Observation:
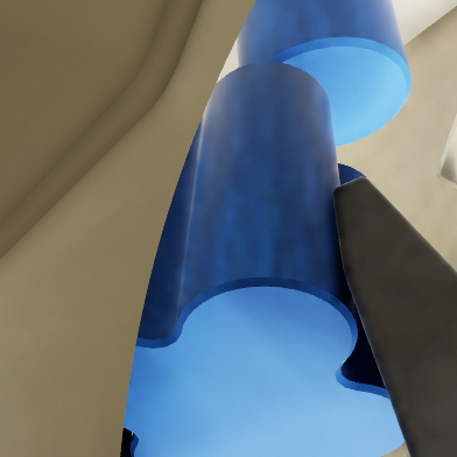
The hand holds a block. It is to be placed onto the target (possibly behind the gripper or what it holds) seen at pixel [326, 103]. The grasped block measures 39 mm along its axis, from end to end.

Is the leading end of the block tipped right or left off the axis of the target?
right

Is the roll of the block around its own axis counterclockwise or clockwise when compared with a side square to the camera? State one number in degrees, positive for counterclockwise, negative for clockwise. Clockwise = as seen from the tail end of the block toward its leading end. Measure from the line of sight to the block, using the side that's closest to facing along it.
31

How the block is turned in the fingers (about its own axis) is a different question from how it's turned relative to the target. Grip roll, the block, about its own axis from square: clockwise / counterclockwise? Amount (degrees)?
clockwise, 1 deg

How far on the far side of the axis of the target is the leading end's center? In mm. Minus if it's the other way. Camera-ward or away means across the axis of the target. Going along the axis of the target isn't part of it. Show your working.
Leading end at (240, 184), target at (326, 103)
Gap along the axis ≈ 16.7 mm
Pushed straight on, it lands at (233, 99)
Its miss has a component of 17.2 px toward the camera
Scale that way ≈ 3.75 px/mm
Offset = 17.2 / 3.75 = 4.6 mm
Answer: -4.6

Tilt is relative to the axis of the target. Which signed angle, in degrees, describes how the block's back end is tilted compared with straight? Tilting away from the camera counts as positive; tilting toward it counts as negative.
-19°

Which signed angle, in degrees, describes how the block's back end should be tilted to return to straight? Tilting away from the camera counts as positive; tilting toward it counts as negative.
+19°
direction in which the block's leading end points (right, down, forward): [0.04, -0.70, 0.72]
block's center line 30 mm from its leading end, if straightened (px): (257, 373)
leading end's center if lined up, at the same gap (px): (340, 186)
